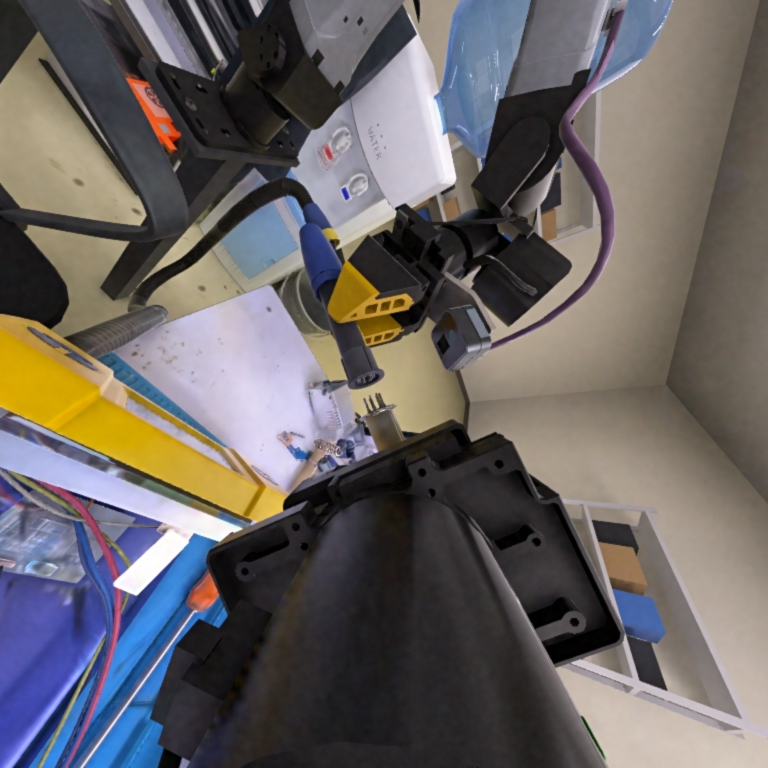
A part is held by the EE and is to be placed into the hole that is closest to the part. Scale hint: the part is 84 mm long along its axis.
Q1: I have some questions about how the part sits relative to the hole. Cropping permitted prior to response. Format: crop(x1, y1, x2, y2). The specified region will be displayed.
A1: crop(300, 350, 420, 470)
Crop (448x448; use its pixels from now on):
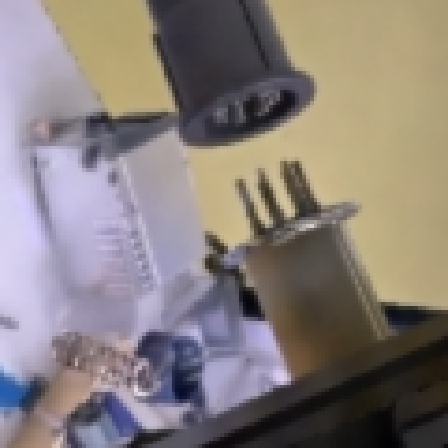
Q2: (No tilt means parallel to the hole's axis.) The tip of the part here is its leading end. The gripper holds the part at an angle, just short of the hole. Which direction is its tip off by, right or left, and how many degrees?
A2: Left, 2 degrees
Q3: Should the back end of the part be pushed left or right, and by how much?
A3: Left, 2°
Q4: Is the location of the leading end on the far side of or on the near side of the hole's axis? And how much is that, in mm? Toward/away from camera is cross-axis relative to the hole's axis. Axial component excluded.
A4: Hard to tell from this view: probably between 10 mm to the near side and 0 mm. A closer look or another angle would help.
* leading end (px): (265,172)
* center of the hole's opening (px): (249,115)
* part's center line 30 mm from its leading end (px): (325,316)
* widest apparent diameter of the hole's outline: 103 px
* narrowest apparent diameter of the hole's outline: 34 px
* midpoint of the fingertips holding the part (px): (380,442)
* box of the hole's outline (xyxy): [199, 90, 297, 138]
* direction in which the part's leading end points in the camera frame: [-0.39, -0.90, 0.22]
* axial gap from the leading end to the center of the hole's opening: 14 mm
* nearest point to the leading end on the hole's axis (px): (272,176)
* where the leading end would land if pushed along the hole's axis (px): (242,109)
